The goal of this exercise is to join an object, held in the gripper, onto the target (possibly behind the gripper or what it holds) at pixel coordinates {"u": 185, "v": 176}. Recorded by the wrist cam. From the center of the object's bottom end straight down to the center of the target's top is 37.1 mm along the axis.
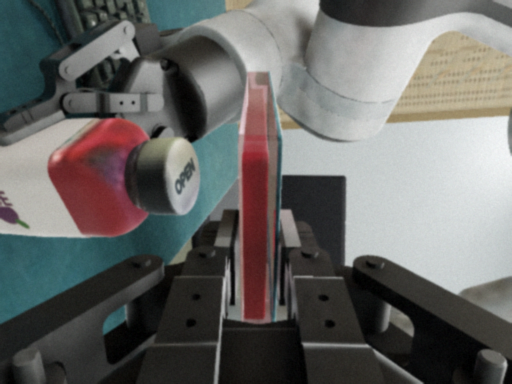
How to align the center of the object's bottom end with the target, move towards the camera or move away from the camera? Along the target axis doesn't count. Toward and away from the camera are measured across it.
Away

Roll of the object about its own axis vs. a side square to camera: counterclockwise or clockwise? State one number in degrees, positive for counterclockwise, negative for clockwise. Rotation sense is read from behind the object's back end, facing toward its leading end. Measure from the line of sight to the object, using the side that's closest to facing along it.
24

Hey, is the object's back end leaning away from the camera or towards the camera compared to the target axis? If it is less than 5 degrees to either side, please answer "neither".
Away

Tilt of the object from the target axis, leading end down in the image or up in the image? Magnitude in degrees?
0 degrees

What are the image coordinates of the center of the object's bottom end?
(245, 179)

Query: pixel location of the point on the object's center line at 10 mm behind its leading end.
(264, 180)

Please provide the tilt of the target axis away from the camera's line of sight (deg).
64

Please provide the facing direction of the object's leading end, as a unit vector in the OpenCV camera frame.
[-1.00, -0.01, 0.00]

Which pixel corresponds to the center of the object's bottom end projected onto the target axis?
(250, 176)

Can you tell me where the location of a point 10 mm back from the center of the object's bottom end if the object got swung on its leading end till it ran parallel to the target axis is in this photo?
(264, 180)

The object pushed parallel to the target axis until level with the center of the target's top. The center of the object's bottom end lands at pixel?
(177, 179)
